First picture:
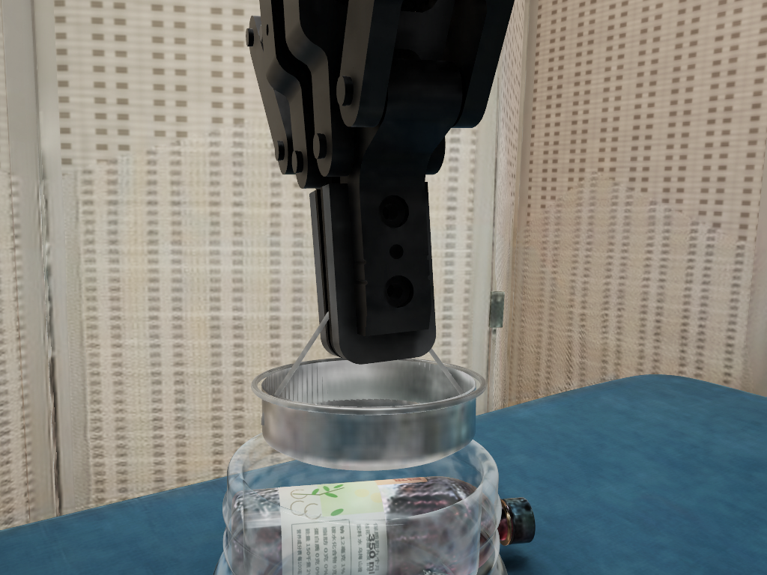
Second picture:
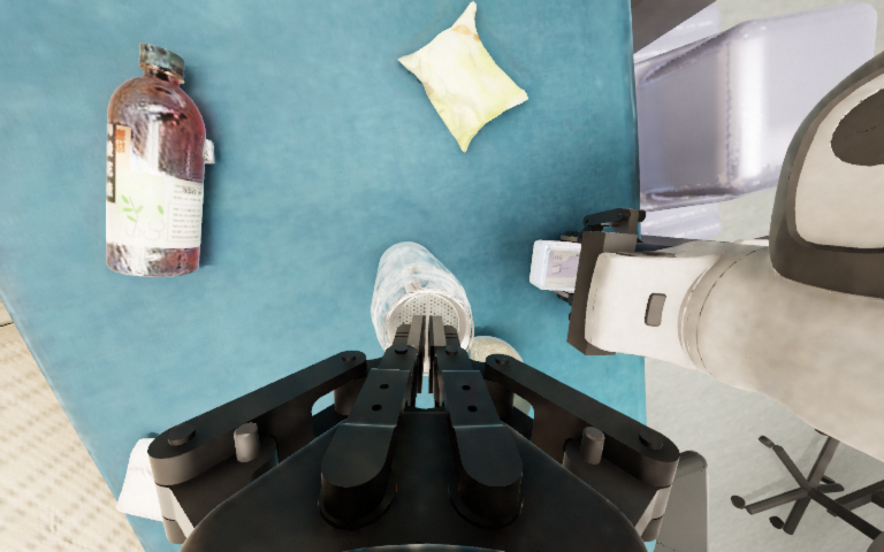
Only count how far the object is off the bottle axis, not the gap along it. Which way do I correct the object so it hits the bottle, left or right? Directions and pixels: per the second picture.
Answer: left
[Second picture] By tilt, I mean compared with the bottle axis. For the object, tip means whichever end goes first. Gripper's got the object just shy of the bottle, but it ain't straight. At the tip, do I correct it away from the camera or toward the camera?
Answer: Toward
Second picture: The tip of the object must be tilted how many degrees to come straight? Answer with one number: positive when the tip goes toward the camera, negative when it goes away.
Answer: +2°
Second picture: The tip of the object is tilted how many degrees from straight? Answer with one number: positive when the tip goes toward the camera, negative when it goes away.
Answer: -2°
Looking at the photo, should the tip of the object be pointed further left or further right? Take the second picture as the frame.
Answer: It should be pointed further left.
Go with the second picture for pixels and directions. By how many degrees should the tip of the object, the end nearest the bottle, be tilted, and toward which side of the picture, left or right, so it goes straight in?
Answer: 4° to the left
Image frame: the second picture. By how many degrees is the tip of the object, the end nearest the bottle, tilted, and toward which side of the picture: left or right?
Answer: 4° to the right
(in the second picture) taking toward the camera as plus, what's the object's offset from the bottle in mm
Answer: +0.7 mm
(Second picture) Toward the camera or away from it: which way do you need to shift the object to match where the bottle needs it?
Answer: Away
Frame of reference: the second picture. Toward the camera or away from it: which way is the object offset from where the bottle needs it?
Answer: Toward
